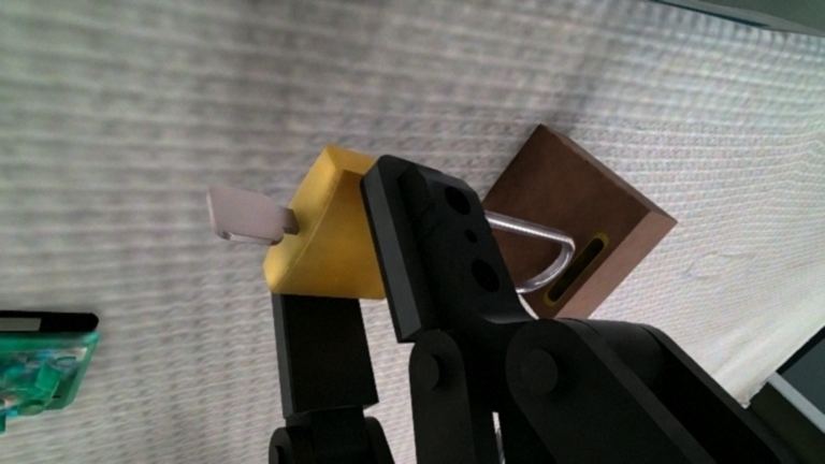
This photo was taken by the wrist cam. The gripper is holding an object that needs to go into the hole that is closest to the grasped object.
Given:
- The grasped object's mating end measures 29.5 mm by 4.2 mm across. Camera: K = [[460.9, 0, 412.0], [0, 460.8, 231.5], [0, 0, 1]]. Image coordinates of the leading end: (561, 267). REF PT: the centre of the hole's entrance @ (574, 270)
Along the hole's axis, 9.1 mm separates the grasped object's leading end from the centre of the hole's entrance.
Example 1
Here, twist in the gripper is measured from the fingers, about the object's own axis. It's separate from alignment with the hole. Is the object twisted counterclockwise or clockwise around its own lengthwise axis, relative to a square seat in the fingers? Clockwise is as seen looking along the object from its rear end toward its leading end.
Counterclockwise

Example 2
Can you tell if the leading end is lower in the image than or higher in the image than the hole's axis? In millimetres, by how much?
0.1 mm higher

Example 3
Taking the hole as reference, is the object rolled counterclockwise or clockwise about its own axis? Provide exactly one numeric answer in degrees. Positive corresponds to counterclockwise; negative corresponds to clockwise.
-3

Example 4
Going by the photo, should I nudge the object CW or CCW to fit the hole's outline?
Nudge it 3° CCW.

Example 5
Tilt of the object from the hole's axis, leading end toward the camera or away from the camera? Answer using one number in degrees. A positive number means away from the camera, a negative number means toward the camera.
1

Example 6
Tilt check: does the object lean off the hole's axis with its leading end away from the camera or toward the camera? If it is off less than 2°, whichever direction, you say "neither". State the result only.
neither

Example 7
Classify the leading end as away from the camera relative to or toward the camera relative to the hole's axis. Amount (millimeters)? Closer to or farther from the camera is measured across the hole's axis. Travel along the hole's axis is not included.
0.1 mm toward

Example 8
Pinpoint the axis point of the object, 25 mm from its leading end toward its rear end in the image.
(518, 260)

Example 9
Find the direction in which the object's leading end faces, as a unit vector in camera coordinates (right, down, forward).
[0.76, 0.15, 0.63]

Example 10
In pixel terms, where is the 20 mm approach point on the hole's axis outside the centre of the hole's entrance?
(542, 264)

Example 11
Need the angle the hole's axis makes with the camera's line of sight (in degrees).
32

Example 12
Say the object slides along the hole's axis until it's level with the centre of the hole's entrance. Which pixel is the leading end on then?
(574, 270)
